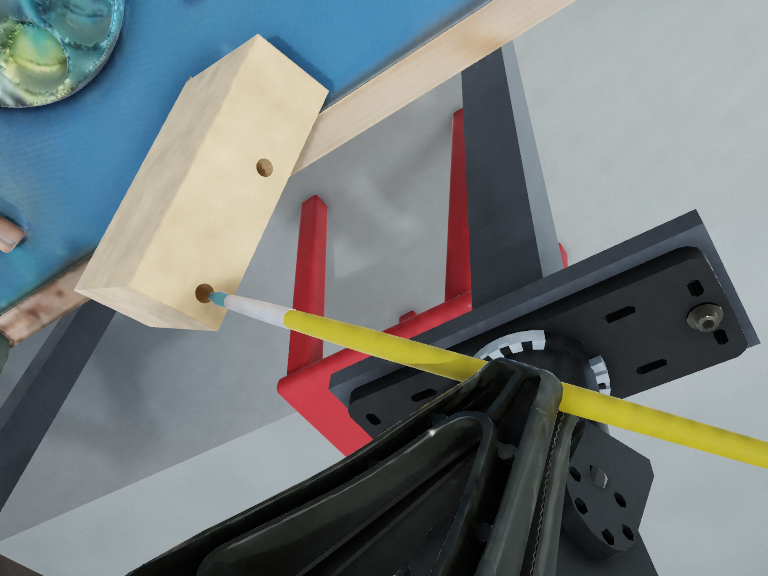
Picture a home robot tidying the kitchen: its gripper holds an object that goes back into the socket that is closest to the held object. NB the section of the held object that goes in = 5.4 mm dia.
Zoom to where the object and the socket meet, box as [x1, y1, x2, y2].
[170, 250, 270, 350]
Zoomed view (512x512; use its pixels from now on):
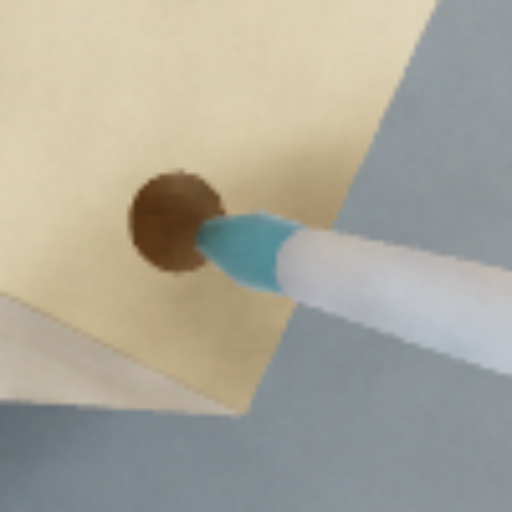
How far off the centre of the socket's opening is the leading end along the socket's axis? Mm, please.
2 mm
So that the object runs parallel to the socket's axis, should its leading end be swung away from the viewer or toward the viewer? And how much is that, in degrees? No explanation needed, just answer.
4° away
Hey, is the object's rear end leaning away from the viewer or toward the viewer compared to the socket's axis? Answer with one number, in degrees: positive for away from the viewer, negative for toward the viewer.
4
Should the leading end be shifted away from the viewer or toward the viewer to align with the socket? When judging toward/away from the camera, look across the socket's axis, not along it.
Toward
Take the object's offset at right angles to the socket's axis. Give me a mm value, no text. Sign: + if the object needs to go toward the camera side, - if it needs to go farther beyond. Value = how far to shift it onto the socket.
1
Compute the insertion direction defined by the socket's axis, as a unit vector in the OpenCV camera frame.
[-0.61, 0.02, 0.79]
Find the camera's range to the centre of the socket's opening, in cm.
21.9 cm
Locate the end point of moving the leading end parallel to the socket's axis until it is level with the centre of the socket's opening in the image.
[198, 237]
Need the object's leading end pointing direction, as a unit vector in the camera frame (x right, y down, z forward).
[-0.66, -0.13, 0.74]
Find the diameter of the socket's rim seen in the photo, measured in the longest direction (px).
103
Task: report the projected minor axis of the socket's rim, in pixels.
96
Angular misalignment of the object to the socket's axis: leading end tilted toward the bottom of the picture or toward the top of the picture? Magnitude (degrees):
9° up
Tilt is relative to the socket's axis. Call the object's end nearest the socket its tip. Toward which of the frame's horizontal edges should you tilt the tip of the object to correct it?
Toward the bottom edge
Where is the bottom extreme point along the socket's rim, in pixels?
[179, 274]
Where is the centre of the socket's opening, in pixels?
[177, 222]
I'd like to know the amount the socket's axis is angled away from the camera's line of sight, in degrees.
23
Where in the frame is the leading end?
[209, 236]
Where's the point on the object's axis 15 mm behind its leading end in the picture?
[335, 272]
